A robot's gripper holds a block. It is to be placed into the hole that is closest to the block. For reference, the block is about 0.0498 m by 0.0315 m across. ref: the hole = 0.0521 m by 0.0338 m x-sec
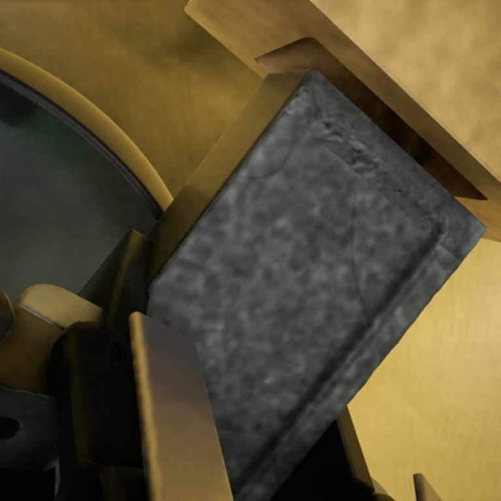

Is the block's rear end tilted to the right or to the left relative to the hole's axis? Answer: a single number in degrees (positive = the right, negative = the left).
-3
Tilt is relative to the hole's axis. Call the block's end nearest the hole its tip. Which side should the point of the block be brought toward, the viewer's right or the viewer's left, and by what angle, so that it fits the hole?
The viewer's left, 3°
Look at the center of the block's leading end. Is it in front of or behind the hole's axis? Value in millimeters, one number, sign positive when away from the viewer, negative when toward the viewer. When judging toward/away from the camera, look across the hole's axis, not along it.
-4.7
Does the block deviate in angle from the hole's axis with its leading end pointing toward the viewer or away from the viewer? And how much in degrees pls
toward, 5°
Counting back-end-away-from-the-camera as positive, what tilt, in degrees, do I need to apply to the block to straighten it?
-5 degrees
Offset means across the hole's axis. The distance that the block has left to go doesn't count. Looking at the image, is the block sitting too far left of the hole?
No
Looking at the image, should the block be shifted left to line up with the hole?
Yes
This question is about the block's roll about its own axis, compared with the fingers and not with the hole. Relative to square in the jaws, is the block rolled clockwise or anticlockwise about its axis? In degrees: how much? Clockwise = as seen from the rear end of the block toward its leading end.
anticlockwise, 1°
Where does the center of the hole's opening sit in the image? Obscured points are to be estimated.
[365, 126]
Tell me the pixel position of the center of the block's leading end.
[375, 146]
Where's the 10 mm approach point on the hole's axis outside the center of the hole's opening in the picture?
[340, 163]
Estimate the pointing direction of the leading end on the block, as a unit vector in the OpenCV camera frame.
[0.61, -0.79, -0.07]
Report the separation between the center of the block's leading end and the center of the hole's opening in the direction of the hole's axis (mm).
3.8 mm
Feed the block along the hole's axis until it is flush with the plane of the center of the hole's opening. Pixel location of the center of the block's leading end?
[385, 131]
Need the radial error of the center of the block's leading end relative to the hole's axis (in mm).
6.3 mm
